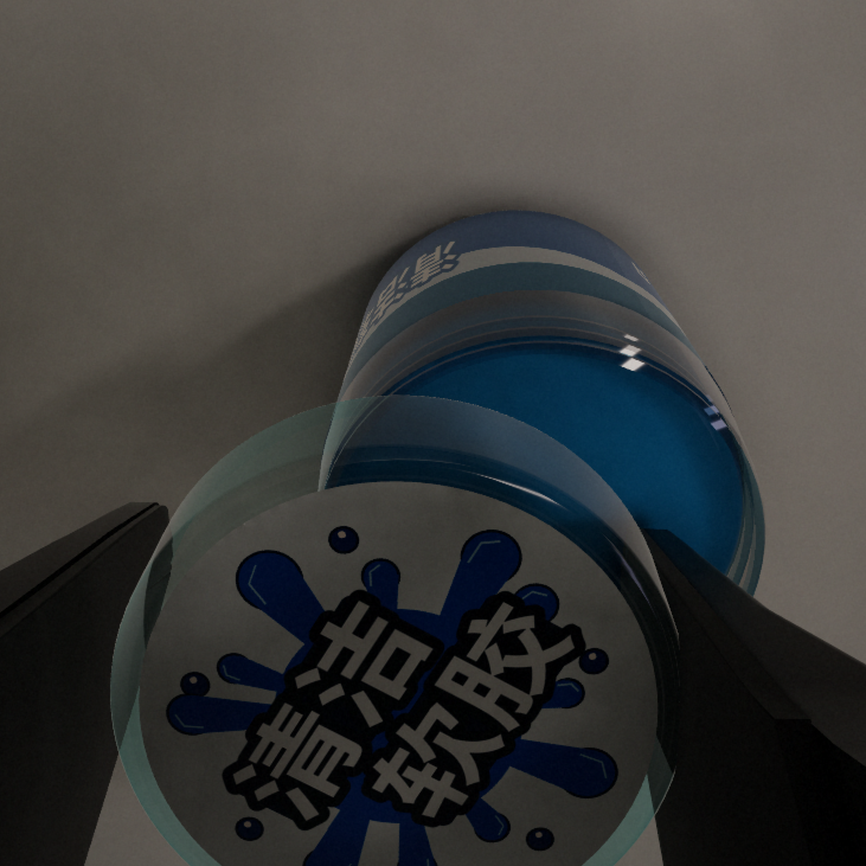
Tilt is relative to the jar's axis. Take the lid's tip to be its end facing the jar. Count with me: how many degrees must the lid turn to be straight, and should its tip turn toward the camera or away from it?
3 degrees, toward the camera.

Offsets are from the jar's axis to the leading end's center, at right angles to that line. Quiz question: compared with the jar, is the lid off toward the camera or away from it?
Away from it

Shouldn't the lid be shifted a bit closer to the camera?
Yes

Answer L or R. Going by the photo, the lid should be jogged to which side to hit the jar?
R

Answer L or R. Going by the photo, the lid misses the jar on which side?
L

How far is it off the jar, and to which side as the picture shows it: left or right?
18.3 mm to the left
